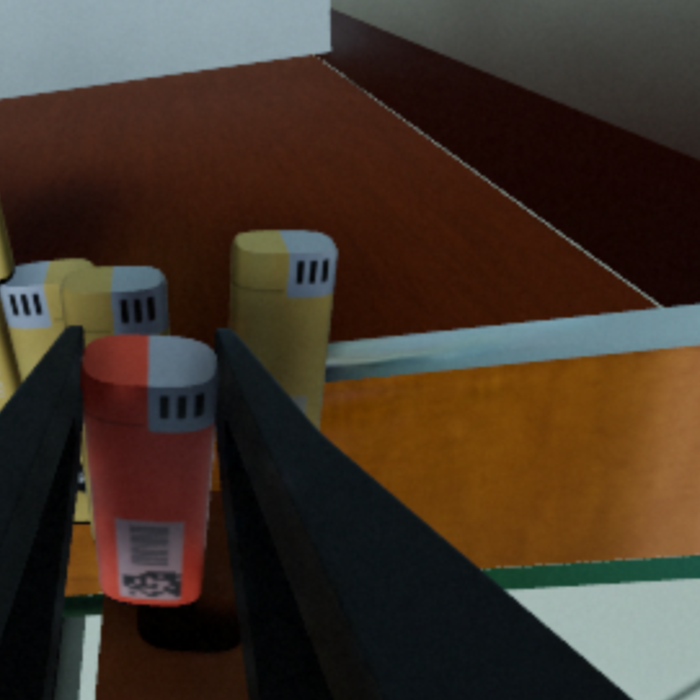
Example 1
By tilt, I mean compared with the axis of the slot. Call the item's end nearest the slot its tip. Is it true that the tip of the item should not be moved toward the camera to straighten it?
No
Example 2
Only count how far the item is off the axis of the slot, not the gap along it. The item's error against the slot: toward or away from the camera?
Away
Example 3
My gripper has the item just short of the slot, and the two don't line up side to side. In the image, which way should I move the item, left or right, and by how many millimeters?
Right, 9.4 mm
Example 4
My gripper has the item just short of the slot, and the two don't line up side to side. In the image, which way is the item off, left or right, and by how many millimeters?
Left, 9.4 mm
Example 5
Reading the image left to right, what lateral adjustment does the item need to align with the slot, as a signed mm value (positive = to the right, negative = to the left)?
+9.4 mm
